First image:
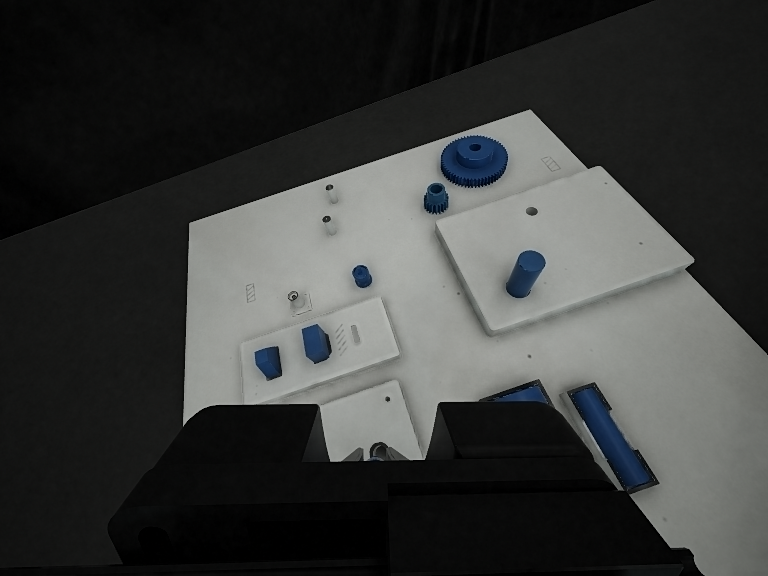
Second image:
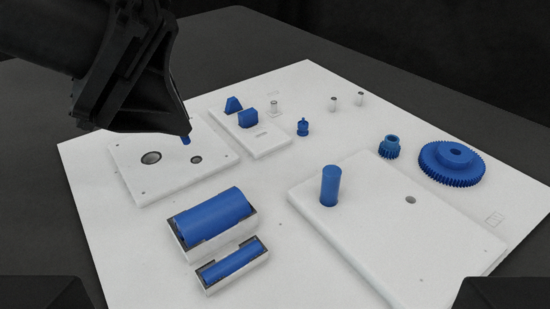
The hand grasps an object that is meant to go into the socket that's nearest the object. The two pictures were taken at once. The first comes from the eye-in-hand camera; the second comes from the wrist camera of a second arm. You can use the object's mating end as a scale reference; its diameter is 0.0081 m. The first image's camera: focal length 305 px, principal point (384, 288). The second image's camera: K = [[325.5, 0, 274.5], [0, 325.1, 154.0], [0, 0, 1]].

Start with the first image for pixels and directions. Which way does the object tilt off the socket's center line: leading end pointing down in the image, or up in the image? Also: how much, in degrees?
Can't tell exactly from this view: somewhere between 29.0° up and 11.0° down. I'd look again from closer, or from another side.

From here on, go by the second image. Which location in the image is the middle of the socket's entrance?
(196, 159)

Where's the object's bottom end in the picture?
(186, 142)

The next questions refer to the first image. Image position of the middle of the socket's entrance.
(379, 453)

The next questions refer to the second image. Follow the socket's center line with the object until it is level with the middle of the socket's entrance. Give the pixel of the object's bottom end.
(191, 161)

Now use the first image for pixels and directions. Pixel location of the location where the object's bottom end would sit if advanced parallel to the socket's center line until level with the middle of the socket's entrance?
(381, 462)

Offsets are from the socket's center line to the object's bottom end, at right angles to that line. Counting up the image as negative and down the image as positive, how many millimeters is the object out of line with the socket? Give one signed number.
+5.0 mm

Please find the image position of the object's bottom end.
(374, 464)

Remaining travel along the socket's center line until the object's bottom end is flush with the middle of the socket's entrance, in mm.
26.2 mm

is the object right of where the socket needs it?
yes

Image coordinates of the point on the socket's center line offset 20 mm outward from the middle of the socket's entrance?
(374, 453)

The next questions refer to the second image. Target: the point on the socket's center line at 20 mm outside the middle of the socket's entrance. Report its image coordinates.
(192, 145)

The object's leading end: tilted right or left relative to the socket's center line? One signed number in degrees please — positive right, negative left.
+6.2

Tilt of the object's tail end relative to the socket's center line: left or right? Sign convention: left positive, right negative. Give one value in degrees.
+6.2
